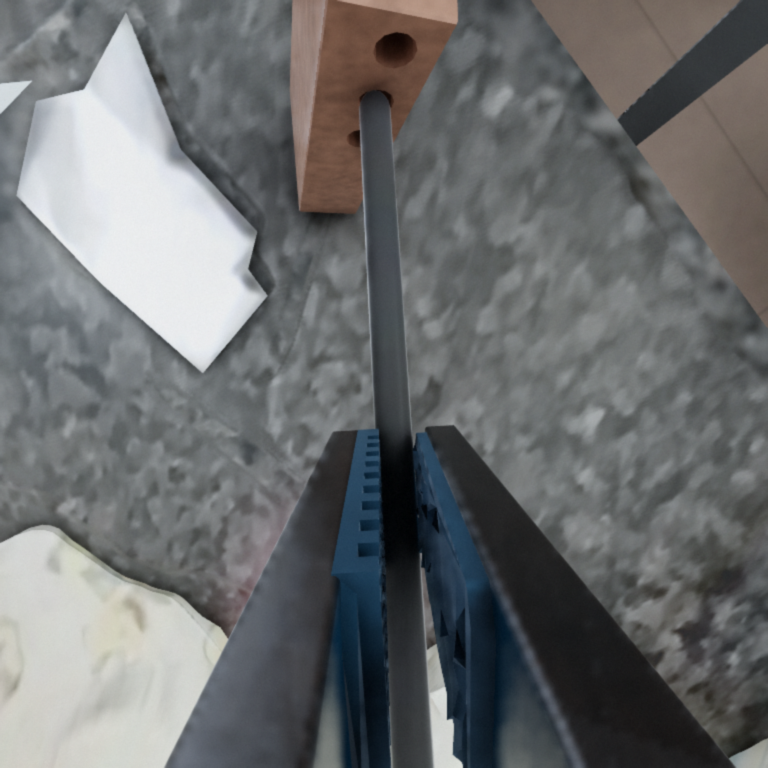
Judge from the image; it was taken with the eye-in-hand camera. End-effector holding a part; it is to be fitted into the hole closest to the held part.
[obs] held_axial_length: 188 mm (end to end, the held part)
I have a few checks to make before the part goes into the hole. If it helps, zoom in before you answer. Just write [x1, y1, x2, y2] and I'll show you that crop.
[290, 0, 530, 240]
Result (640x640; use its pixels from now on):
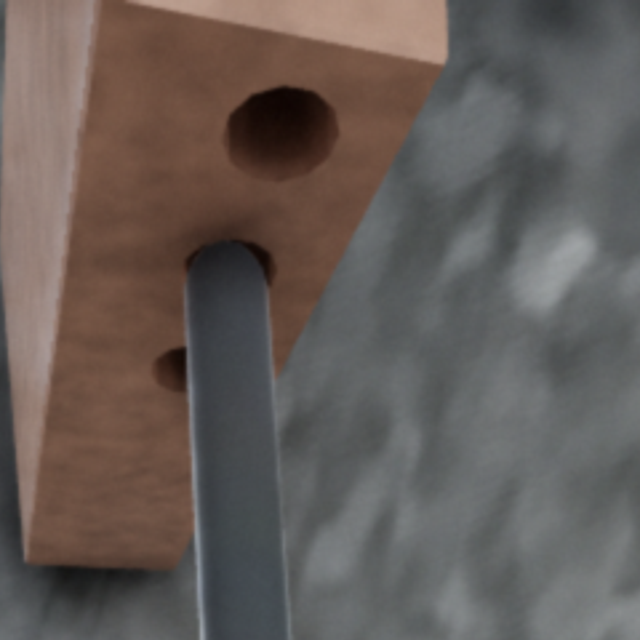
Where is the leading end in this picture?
(224, 271)
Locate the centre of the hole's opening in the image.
(228, 273)
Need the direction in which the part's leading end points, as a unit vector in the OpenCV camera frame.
[-0.05, -0.98, 0.18]
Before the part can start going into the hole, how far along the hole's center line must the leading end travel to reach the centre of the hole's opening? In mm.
1.6 mm
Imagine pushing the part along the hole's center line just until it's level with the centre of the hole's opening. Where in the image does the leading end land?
(223, 252)
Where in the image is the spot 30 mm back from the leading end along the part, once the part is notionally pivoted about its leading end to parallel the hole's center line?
(243, 615)
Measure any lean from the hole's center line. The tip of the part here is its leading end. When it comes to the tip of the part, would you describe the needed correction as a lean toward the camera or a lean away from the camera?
Toward
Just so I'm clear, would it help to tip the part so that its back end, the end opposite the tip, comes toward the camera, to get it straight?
No
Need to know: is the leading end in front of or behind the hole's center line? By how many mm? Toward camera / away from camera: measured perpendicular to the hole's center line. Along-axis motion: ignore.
in front, 2.9 mm
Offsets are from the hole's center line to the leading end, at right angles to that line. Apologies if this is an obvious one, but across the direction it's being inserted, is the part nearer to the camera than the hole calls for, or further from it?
nearer
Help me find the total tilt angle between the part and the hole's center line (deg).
16°
